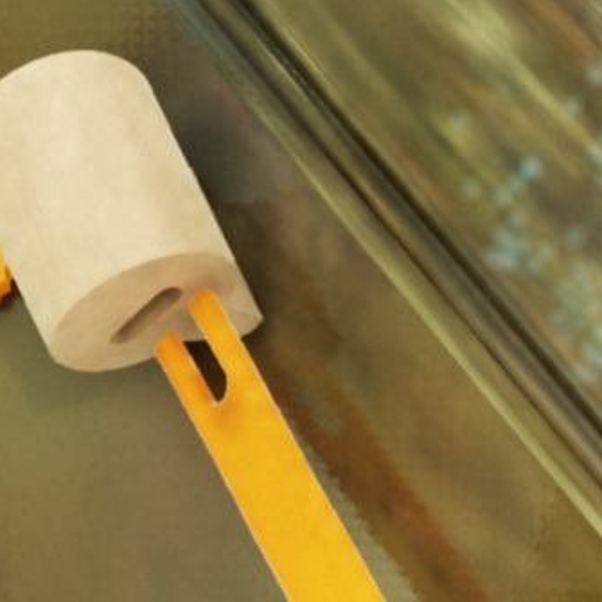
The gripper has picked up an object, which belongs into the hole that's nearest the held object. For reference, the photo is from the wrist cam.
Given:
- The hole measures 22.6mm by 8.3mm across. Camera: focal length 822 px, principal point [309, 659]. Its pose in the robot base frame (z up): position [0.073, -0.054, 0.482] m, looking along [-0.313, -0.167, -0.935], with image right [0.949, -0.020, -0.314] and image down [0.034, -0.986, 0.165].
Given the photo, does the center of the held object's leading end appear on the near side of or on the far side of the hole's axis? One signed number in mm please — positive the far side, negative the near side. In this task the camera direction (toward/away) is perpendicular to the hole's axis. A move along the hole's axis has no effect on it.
1.8
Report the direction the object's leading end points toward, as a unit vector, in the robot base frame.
[-0.54, 0.81, -0.23]
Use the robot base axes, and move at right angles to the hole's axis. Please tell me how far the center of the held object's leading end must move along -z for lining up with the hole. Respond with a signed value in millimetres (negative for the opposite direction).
-4.1
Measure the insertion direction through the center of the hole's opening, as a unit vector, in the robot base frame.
[-0.44, 0.90, 0.00]
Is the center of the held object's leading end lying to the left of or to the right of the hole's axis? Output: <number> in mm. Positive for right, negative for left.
7.3
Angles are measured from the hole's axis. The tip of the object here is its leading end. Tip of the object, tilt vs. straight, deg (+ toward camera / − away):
-15.4°
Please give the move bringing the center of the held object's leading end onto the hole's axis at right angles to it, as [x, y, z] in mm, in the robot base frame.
[-5.7, -2.7, 4.1]
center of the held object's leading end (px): [182, 319]
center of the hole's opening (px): [146, 316]
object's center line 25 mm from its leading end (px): [227, 401]
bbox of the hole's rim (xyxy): [109, 287, 182, 344]
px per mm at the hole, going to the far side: 1.9
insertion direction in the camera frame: [-0.43, -0.90, -0.01]
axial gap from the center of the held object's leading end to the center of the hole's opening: 3.5 mm
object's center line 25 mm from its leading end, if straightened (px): [228, 415]
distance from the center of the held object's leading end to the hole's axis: 7.5 mm
